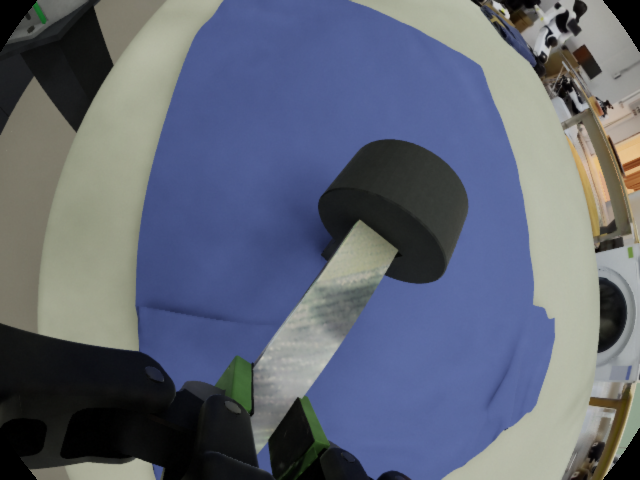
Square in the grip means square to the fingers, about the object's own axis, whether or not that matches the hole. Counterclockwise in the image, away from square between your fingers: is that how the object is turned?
Yes
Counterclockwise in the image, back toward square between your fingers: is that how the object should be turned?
No
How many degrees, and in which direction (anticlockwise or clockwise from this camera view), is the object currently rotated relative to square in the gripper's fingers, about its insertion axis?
5°, anticlockwise
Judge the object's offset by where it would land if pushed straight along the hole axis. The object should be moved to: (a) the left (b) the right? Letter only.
b
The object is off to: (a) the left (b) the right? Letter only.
a
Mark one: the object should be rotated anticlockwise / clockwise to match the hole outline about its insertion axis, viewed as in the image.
clockwise
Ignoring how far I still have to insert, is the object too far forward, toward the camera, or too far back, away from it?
It's too far forward.
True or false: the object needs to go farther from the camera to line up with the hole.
True
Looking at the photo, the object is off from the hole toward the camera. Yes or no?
Yes
